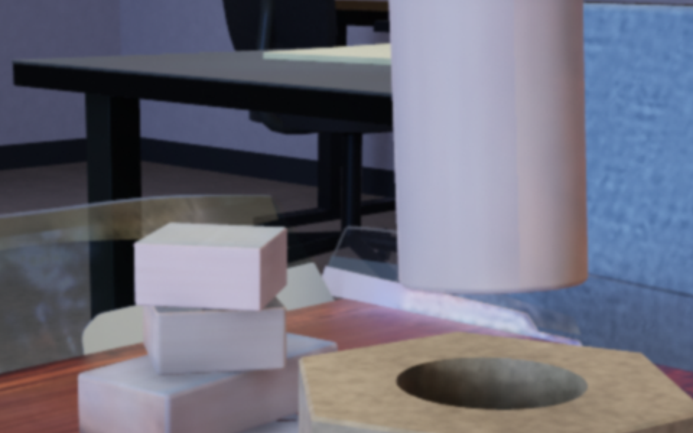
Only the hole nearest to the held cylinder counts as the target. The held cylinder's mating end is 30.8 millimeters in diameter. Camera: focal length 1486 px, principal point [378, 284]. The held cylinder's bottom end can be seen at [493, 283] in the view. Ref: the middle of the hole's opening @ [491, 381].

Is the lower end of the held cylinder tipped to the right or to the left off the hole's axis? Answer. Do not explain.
Right
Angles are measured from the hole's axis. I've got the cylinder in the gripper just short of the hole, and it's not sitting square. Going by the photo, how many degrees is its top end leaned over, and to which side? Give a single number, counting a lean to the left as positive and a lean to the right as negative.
3°
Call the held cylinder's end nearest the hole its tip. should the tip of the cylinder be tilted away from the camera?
yes
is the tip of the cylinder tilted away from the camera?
no
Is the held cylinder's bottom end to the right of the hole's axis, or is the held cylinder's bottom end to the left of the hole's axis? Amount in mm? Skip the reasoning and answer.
0.3 mm left
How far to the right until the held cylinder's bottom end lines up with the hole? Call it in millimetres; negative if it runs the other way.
+0.3
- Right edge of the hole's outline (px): [589, 385]
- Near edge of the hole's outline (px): [490, 409]
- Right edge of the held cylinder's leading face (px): [588, 281]
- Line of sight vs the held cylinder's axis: 83°
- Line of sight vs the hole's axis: 74°
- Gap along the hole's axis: 16.4 mm
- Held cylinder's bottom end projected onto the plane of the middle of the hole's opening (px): [490, 381]
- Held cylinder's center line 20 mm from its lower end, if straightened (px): [496, 158]
